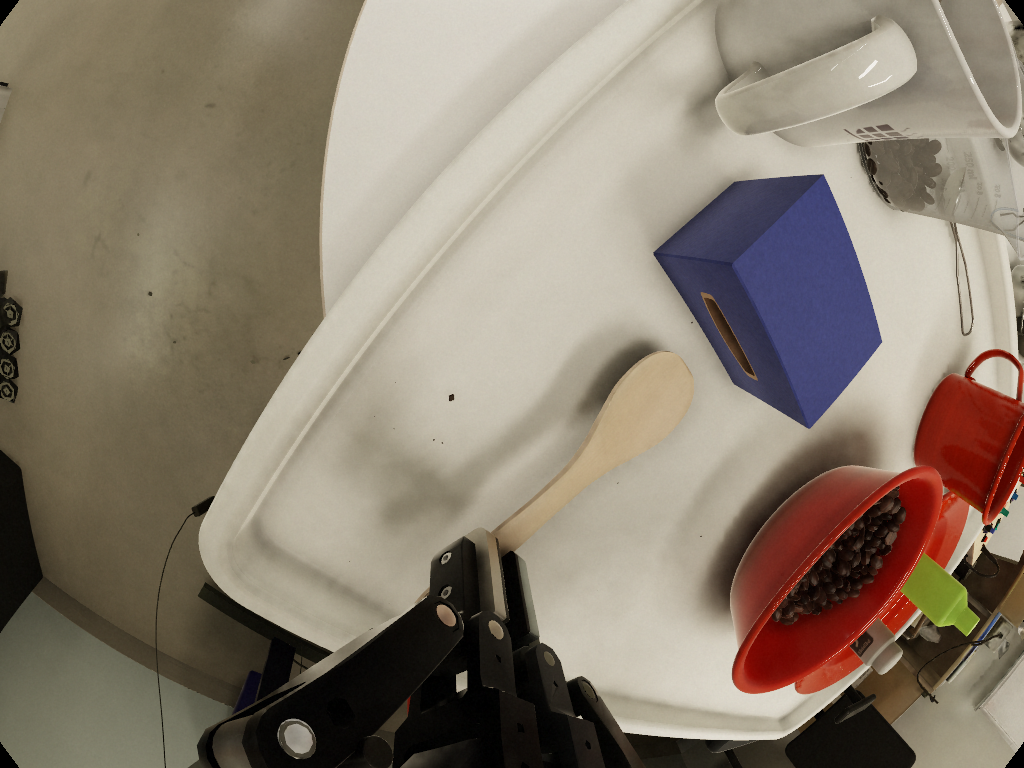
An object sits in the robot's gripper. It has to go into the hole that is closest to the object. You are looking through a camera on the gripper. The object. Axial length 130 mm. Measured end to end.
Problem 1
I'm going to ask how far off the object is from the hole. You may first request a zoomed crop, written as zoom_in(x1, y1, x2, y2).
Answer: zoom_in(390, 190, 810, 610)
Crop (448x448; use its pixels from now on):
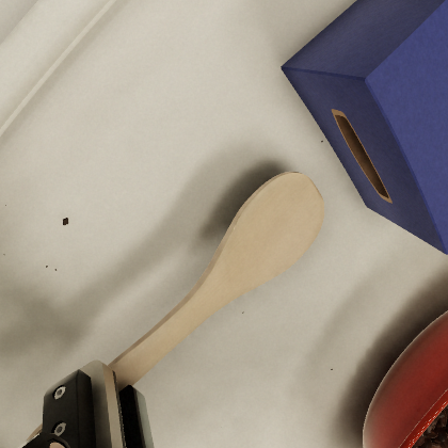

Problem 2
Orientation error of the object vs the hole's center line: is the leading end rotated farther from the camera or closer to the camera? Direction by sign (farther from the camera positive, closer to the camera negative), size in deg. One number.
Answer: +6

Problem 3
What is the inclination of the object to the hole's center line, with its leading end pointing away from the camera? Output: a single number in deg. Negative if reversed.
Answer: +6

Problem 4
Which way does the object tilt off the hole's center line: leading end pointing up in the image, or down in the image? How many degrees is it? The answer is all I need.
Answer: Up, 4°

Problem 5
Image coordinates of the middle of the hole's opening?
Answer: (361, 157)

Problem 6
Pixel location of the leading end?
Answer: (315, 186)

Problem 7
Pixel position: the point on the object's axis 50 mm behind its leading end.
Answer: (207, 296)

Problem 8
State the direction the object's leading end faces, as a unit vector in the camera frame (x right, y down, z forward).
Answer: [0.72, -0.69, 0.02]

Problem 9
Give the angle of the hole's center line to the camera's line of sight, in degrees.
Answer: 70°

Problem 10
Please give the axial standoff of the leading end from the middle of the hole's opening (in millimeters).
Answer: 17.7 mm

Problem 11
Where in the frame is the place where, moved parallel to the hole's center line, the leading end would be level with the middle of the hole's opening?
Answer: (352, 151)

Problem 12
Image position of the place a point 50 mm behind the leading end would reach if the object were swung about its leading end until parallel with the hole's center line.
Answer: (200, 287)

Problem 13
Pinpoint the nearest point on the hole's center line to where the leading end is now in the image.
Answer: (324, 192)
